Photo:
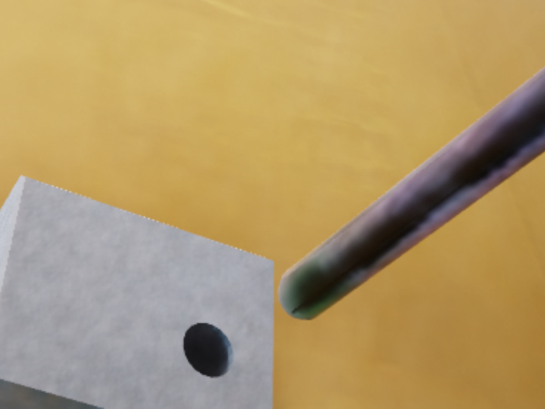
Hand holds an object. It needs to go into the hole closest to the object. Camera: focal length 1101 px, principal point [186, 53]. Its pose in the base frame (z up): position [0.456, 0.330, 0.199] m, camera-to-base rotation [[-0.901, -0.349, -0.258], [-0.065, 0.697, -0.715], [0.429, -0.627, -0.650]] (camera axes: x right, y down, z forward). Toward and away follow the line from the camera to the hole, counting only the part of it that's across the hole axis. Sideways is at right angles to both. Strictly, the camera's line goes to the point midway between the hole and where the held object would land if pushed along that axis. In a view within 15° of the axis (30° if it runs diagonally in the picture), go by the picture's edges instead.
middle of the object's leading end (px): [293, 300]
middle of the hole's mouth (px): [208, 349]
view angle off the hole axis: 38.5 deg
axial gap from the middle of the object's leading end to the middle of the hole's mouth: 27.2 mm
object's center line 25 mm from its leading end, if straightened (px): [373, 222]
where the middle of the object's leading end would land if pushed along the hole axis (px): [221, 370]

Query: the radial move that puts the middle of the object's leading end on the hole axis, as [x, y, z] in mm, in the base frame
[2.9, -3.5, 0.0]

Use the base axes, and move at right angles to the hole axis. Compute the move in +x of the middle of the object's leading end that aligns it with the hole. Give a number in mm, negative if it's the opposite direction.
2.9

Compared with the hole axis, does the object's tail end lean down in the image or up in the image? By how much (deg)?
5.4 deg down

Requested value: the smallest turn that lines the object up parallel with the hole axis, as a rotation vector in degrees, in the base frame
[0, 7, 0]

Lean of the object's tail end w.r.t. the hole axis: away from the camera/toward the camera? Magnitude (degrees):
4.3 deg away
